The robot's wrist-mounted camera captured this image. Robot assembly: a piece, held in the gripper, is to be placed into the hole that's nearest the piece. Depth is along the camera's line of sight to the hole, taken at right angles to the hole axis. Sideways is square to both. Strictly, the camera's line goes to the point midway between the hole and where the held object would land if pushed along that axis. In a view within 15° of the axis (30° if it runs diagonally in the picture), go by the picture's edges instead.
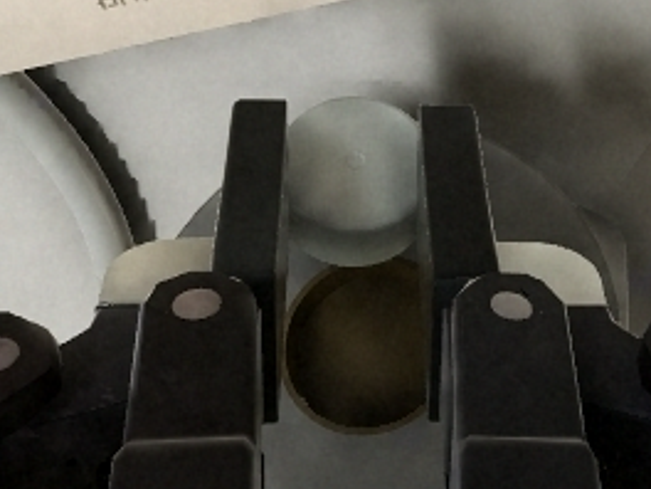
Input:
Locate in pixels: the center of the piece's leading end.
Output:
(353,196)

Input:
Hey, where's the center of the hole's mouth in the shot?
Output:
(368,341)

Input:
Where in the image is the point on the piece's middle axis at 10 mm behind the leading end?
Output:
(354,160)

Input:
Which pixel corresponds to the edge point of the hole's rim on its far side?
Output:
(329,273)

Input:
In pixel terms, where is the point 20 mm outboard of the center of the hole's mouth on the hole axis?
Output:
(336,292)

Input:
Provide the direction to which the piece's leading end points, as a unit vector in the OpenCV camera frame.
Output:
[-0.07, 0.58, 0.81]

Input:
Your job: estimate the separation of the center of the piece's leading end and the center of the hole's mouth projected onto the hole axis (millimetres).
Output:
13.8

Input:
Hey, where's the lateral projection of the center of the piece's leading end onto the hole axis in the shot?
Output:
(346,308)

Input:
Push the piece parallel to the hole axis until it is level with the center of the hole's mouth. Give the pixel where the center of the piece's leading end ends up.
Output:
(373,234)

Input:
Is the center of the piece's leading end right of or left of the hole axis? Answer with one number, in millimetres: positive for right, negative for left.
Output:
8.6

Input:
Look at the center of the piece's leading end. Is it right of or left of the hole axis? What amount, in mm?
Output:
8.6 mm right

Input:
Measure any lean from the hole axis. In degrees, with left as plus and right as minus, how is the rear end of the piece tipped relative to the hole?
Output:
-14°

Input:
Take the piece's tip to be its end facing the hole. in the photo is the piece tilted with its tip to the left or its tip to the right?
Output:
left

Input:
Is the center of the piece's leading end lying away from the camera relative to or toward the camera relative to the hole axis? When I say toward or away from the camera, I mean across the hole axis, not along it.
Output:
Away
